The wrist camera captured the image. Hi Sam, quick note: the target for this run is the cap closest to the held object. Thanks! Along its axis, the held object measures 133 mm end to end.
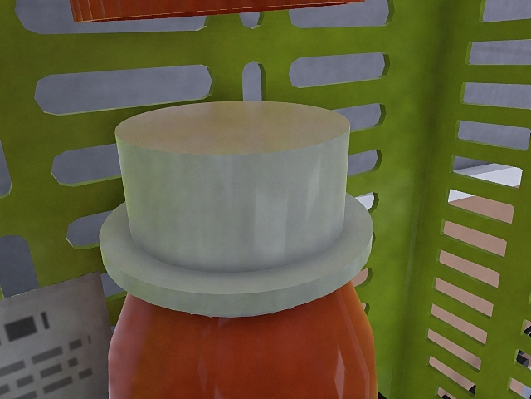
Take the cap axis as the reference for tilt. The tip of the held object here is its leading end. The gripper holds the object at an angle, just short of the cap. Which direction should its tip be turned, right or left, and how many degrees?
Left, 3 degrees
